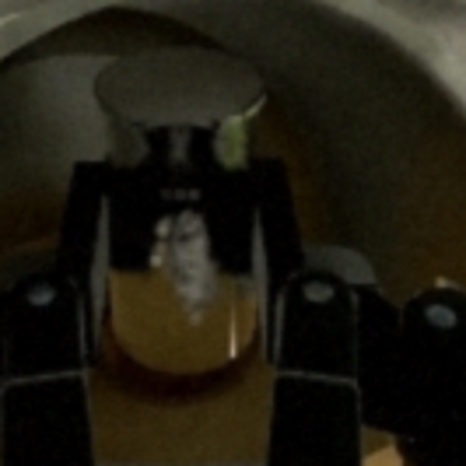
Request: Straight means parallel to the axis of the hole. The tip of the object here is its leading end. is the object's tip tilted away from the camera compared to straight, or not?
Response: no
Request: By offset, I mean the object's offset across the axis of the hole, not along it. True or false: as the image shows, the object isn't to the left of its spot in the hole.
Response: True
